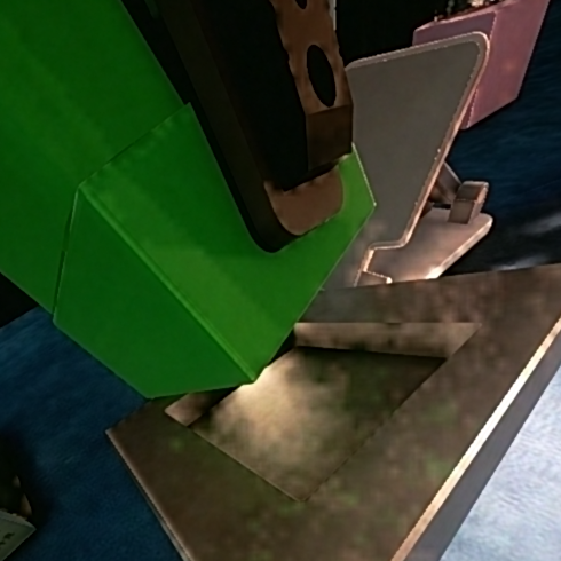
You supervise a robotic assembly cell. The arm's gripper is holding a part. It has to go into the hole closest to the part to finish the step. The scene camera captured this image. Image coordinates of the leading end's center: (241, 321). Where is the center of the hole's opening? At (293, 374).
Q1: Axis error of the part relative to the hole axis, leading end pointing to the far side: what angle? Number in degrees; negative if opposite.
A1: +1
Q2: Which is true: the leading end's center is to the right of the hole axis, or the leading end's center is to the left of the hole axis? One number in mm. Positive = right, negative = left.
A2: -9.2
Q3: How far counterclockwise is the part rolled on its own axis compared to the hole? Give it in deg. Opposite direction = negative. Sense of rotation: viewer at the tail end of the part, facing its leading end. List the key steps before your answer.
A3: Across its leading end, its midline runs from (186, 395) to (285, 262)
Matched to the hole, that would run from (179, 395) to (296, 256)
So it's rolled about 10° counterclockwise
Answer: +10
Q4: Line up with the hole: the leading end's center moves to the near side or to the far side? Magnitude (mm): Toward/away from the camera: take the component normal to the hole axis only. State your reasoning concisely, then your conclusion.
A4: Leading end at (241, 321), hole at (293, 374)
Gap along the axis ≈ 15.1 mm
Pushed straight in, it lands at (258, 362)
Its miss has a component of 24.5 px to the far side
Scale that way ≈ 1.34 px/mm
Offset = 24.5 / 1.34 = 18.3 mm
Answer: 18.3 mm to the near side
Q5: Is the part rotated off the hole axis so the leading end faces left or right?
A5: right
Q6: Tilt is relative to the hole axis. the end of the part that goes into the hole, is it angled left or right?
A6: right
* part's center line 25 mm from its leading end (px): (183, 246)
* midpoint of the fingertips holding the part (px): (212, 290)
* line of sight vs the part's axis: 76 degrees
